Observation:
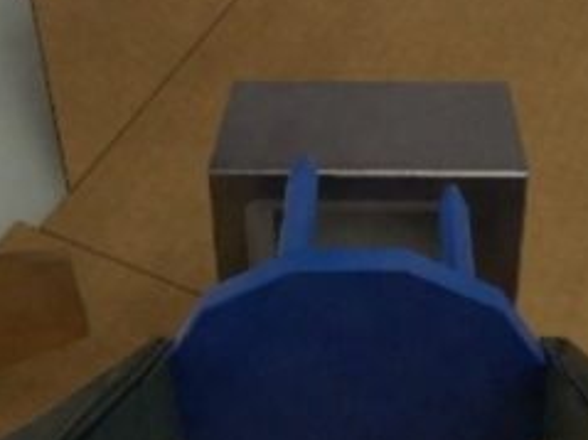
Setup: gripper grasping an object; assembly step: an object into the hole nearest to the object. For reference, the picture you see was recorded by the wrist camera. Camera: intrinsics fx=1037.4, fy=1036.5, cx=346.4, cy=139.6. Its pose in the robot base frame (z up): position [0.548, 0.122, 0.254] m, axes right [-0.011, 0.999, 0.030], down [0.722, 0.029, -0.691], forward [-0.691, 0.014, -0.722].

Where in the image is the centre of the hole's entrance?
(355, 288)
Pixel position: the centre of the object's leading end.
(360, 229)
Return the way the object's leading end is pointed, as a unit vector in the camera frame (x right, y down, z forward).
[0.03, -0.58, 0.81]
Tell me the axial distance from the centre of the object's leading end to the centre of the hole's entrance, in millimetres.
2.6
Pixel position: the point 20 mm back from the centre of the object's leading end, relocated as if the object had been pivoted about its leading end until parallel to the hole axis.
(358, 305)
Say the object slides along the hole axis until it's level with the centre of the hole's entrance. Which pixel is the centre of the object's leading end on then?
(361, 220)
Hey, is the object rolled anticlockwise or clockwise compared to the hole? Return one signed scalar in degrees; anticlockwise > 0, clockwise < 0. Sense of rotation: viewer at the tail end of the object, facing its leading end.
-14
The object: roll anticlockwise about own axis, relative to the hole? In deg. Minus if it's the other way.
-14
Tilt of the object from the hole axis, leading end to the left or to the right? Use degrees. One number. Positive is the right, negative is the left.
0
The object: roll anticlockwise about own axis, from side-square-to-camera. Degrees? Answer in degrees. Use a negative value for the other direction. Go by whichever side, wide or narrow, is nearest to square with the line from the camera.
-12
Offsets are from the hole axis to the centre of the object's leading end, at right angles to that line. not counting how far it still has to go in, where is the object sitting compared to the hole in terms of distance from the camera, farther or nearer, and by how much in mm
nearer, 14.4 mm
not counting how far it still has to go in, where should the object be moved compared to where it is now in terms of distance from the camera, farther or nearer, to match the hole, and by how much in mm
farther, 14.4 mm
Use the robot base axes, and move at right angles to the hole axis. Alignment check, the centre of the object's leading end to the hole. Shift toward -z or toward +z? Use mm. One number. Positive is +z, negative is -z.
-13.8
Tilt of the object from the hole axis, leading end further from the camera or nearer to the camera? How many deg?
6° nearer
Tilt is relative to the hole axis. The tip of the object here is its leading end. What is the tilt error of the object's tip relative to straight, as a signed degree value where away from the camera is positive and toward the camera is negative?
-6°
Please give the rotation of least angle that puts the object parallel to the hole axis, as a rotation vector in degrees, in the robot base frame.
[0, -6, 0]
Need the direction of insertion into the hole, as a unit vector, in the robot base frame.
[-0.96, 0.03, -0.29]
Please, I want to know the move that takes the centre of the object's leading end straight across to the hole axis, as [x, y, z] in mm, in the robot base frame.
[4.1, -0.5, -13.8]
